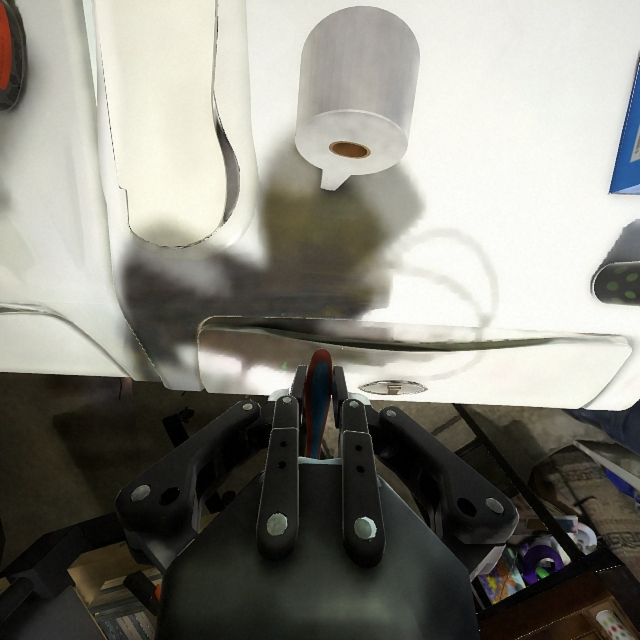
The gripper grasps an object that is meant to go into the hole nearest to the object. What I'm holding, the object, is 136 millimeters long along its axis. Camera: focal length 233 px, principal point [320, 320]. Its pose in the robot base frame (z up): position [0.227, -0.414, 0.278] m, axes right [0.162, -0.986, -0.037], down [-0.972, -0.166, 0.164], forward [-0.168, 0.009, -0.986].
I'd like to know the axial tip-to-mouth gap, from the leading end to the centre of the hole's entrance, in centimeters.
13.8 cm

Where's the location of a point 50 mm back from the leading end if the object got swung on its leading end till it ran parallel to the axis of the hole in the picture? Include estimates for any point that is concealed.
[316, 411]

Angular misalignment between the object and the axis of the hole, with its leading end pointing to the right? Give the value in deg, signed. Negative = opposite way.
-1

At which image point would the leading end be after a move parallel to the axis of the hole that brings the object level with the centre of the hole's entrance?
[344, 139]

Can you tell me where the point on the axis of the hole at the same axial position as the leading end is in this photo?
[328, 344]

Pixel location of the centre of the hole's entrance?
[349, 150]

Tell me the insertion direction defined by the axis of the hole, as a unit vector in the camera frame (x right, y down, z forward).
[0.10, -0.98, -0.17]

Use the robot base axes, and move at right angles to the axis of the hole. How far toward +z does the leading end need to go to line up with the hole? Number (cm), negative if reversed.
-1.1

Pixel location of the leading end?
[322, 348]

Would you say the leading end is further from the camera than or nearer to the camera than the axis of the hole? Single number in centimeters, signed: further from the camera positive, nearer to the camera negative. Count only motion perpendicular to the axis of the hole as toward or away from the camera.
-1.2

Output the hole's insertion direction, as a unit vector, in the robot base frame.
[1.00, 0.06, 0.00]

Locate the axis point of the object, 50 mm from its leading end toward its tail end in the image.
[315, 418]

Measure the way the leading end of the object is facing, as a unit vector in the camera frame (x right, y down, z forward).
[0.10, -0.99, 0.09]

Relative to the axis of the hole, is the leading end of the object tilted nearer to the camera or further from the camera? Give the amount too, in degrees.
further, 15°

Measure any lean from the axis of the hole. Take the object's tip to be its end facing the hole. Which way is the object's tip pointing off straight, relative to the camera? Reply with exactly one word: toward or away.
away

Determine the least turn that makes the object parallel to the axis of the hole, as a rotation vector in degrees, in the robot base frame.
[1, -15, 0]

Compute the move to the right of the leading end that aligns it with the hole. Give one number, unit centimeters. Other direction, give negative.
0.4

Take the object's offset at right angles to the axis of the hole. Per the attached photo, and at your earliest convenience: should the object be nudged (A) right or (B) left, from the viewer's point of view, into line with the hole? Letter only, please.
A

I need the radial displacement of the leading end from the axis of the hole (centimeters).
1.2 cm

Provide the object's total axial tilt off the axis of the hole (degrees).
15°
